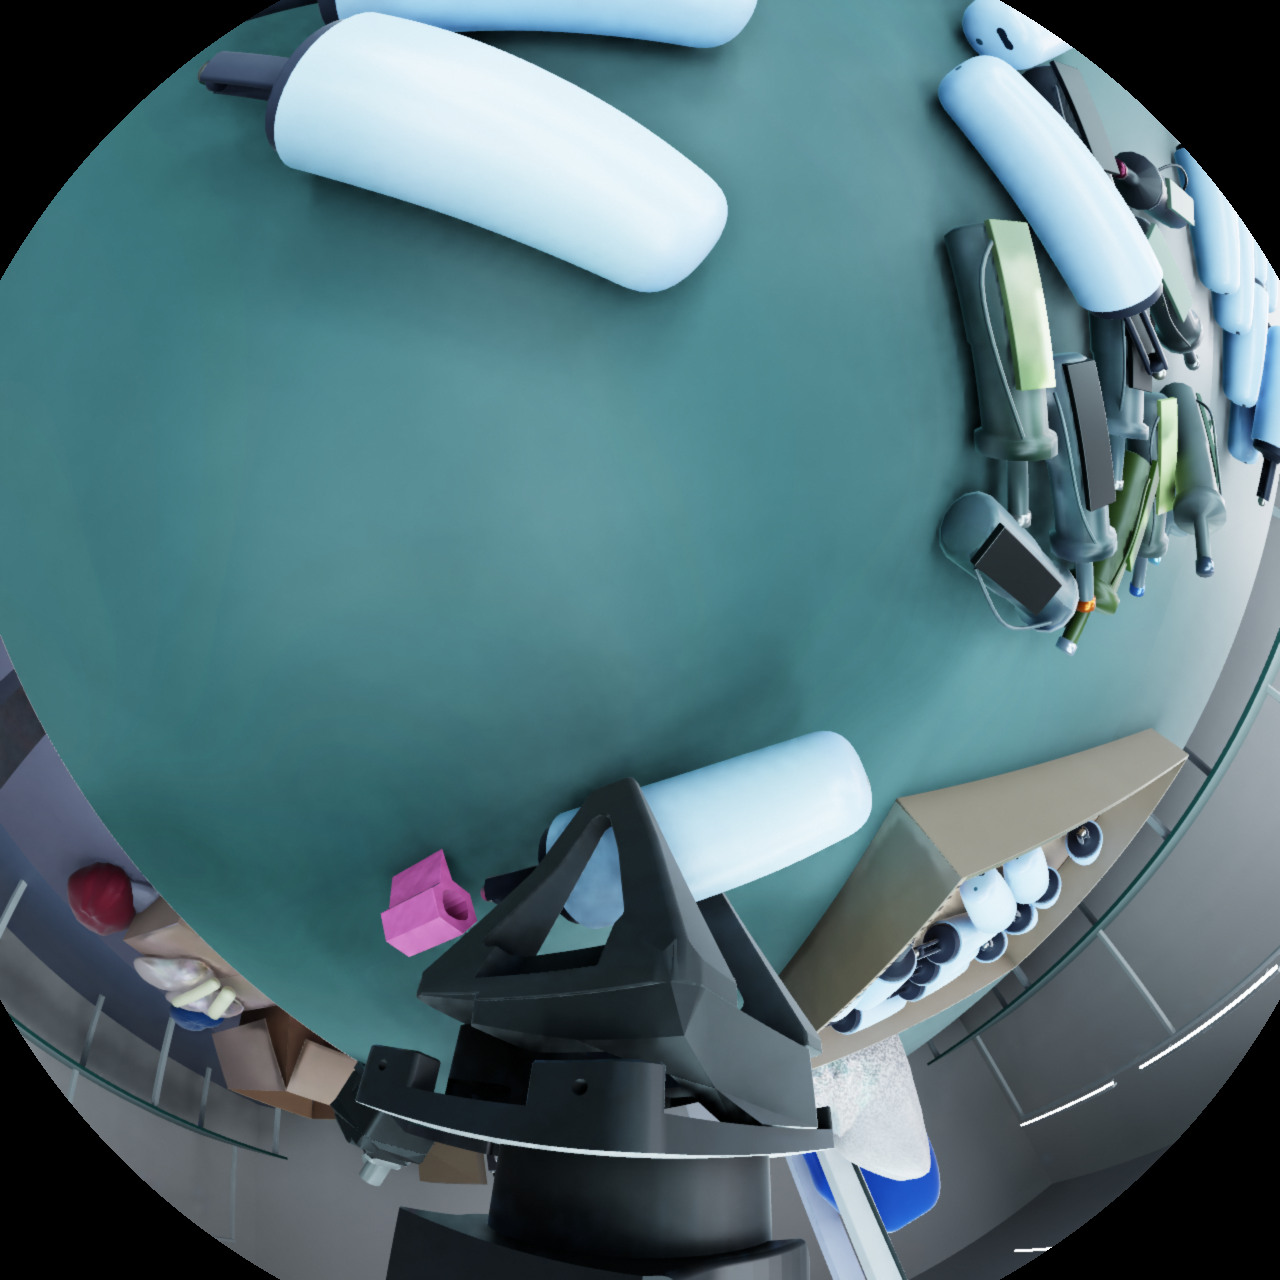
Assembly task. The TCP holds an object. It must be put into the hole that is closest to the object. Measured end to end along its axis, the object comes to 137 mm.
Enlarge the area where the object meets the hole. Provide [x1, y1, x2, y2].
[420, 820, 530, 930]
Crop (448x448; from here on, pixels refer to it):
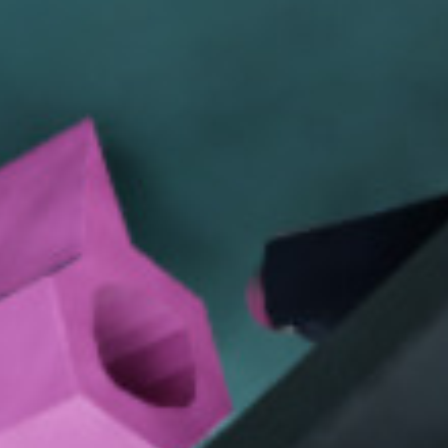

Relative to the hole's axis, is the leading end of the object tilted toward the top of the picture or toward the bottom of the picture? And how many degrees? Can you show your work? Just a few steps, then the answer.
Leading end at (257, 302)
10 mm back along its center line: (339, 284)
If it were straight, that would be at (337, 262)
The difference has a component of 20.7 px toward the bottom of the picture
At about 11.28 px/mm, that's 20.7 / 11.28 = 1.8 mm
Its back end leans asin(1.8 / 10) = 10° that way, so its leading end points toward the top of the picture
Answer: up, 10°

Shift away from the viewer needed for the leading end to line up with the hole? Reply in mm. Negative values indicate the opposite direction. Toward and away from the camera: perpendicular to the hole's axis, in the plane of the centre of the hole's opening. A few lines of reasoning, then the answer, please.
Leading end at (257, 302), hole at (144, 346)
Gap along the axis ≈ 6.5 mm
Pushed straight in, it lands at (208, 326)
Its miss has a component of 65.3 px away from the viewer
Scale that way ≈ 6.64 px/mm
Offset = 65.3 / 6.64 = 9.8 mm
Answer: -9.8

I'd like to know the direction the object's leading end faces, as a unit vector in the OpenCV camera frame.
[-0.87, 0.42, 0.26]

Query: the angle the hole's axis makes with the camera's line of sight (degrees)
51°

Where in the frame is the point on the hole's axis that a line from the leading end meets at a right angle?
(194, 321)
